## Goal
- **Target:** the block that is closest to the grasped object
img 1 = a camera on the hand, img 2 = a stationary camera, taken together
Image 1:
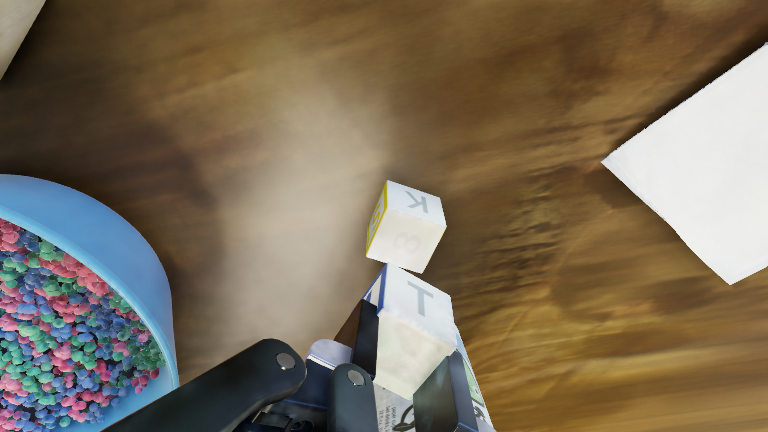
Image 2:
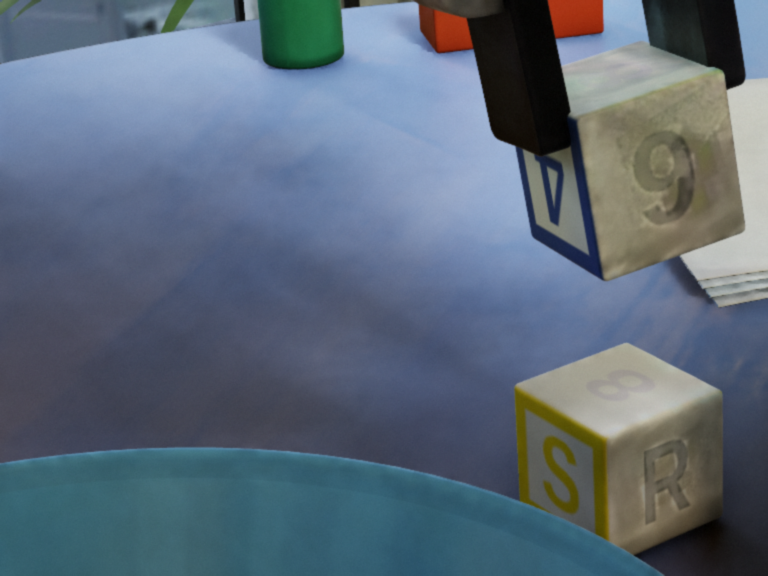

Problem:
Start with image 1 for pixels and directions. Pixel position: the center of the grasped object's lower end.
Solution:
[399, 304]
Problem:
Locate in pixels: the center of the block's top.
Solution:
[405, 242]
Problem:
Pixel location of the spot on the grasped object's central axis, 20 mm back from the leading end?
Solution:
[398, 335]
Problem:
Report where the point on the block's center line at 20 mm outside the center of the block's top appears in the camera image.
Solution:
[407, 268]
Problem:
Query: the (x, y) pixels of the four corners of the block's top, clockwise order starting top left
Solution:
[387, 206], [448, 226], [422, 275], [364, 257]
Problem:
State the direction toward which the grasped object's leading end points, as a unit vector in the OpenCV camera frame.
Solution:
[0.05, -0.40, 0.92]
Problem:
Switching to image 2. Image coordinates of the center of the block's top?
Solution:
[617, 386]
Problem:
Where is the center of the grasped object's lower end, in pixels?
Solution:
[637, 236]
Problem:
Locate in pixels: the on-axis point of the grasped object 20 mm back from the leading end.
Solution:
[620, 134]
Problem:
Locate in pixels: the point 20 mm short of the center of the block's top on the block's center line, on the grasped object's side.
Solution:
[614, 293]
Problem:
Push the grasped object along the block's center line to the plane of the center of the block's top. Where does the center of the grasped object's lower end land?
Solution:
[640, 402]
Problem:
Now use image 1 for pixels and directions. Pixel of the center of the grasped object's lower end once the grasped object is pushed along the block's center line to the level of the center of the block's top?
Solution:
[397, 255]
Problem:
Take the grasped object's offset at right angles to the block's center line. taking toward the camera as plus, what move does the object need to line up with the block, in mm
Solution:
+7 mm
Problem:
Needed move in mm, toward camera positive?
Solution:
7 mm
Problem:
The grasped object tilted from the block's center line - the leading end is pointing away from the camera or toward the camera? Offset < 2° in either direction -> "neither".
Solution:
Away
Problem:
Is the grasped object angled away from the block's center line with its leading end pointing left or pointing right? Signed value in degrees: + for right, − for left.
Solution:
3
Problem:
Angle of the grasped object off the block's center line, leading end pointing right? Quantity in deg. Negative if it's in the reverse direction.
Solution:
3
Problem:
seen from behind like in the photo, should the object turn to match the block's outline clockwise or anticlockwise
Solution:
anticlockwise
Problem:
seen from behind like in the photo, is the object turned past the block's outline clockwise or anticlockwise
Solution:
clockwise
